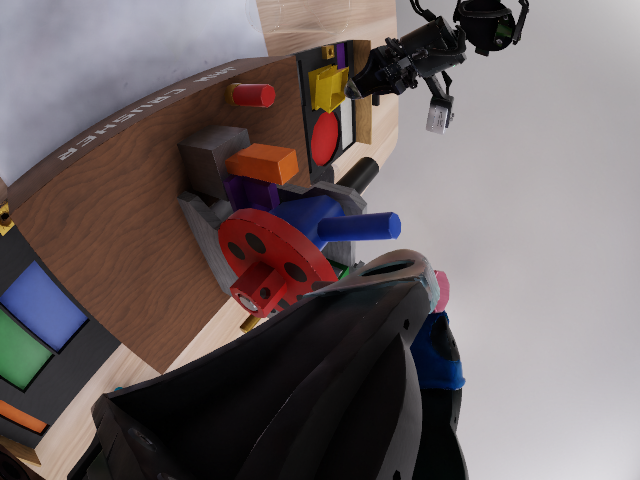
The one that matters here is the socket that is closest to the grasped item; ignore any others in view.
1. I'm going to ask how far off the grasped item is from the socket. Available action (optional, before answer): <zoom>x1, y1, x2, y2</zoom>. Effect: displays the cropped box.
<zoom>250, 240, 360, 350</zoom>
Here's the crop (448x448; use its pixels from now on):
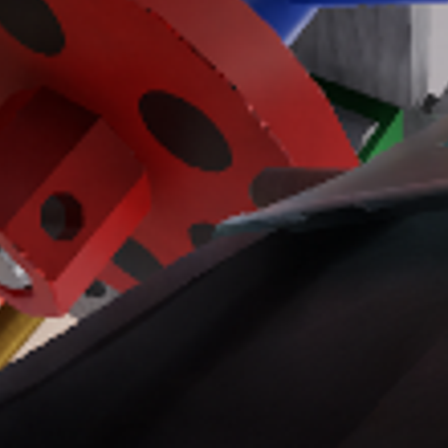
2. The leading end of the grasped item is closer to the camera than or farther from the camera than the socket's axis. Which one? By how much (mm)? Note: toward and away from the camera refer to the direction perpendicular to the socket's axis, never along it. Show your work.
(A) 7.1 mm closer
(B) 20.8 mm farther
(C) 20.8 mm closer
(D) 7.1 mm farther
Leading end at (259, 190), socket at (62, 216)
Gap along the axis ≈ 29.3 mm
Pushed straight in, it lands at (112, 202)
Its miss has a component of 51.0 px farther from the camera
Scale that way ≈ 7.16 px/mm
Offset = 51.0 / 7.16 = 7.1 mm
So: D
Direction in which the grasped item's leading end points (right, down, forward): [-0.63, 0.09, 0.77]
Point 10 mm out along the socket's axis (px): (104, 214)
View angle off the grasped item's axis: 38 degrees
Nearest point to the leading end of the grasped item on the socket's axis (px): (204, 207)
